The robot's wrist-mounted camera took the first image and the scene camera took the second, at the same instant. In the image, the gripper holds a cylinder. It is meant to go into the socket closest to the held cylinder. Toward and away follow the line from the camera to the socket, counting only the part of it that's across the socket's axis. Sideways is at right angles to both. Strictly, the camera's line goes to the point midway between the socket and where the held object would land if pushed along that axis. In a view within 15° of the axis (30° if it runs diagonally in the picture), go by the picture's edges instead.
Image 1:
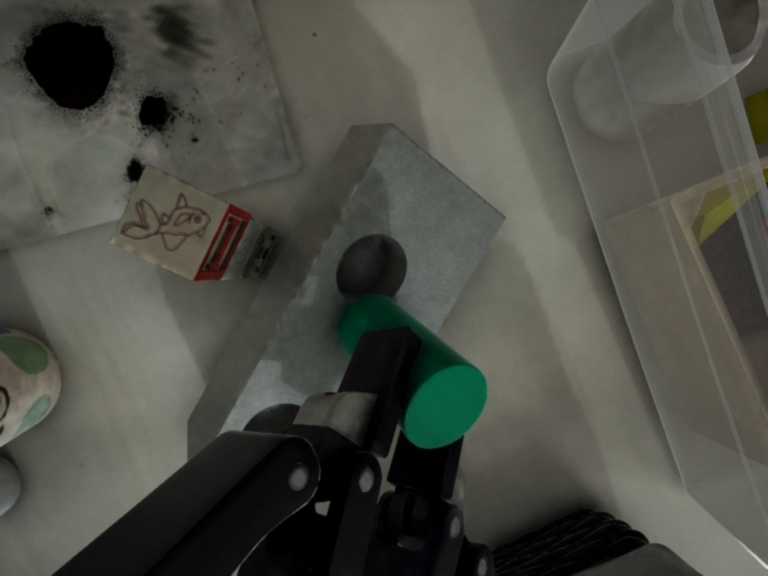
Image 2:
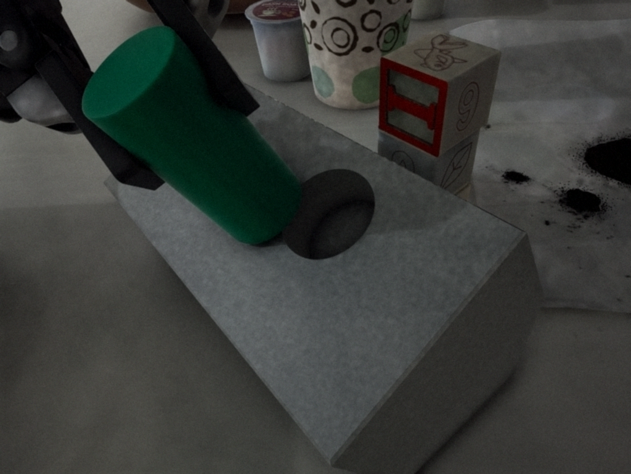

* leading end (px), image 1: (369, 325)
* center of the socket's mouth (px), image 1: (372, 272)
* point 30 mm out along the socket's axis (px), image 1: (407, 297)
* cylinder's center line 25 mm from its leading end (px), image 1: (394, 353)
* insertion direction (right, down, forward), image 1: [-0.42, -0.32, 0.85]
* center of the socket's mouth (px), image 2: (326, 212)
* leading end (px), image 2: (263, 205)
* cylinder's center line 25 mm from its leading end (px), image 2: (216, 159)
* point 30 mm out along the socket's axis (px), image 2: (274, 153)
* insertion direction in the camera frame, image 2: [0.46, 0.46, 0.76]
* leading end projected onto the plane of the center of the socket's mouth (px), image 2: (266, 208)
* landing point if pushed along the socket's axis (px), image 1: (367, 323)
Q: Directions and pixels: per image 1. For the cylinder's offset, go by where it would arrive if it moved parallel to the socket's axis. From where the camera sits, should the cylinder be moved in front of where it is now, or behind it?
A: in front
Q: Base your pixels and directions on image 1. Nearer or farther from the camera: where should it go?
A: nearer
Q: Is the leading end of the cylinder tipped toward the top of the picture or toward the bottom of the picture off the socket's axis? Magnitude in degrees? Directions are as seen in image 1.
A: 1 deg up
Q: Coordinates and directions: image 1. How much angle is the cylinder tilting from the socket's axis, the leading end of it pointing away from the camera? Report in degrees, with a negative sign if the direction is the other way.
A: 1
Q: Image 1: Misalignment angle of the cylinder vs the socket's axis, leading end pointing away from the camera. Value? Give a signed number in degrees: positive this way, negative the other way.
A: 1
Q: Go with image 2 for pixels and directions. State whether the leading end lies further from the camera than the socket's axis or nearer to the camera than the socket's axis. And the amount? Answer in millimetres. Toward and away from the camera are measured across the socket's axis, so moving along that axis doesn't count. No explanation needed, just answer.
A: 19.2 mm further
